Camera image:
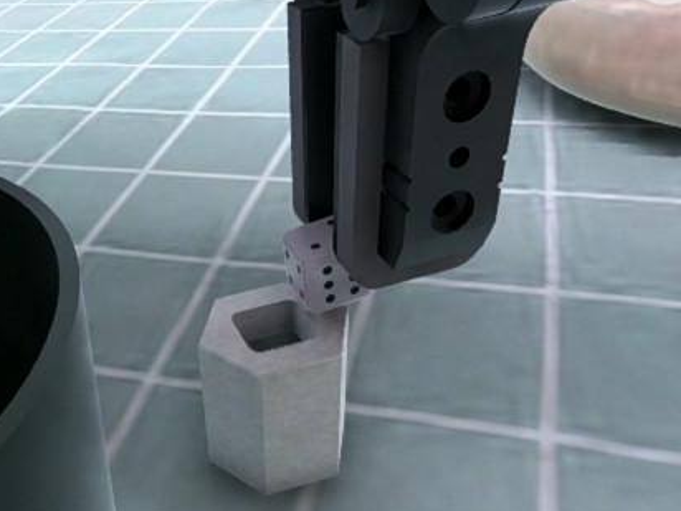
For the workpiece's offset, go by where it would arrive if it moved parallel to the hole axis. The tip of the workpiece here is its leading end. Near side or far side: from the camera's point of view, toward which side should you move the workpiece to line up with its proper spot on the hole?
Near side

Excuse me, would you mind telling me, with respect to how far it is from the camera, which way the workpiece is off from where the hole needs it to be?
Too far from the camera

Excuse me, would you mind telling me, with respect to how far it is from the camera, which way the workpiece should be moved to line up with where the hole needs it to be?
Nearer the camera

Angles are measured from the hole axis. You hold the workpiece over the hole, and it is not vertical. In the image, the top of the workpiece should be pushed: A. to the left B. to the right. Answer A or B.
B

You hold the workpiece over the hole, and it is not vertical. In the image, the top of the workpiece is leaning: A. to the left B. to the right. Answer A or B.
A

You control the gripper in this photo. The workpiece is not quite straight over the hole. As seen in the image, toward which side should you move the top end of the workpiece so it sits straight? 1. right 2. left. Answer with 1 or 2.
1

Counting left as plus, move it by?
9.1 mm

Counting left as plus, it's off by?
-9.1 mm

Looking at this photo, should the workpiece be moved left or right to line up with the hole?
It should be moved left.
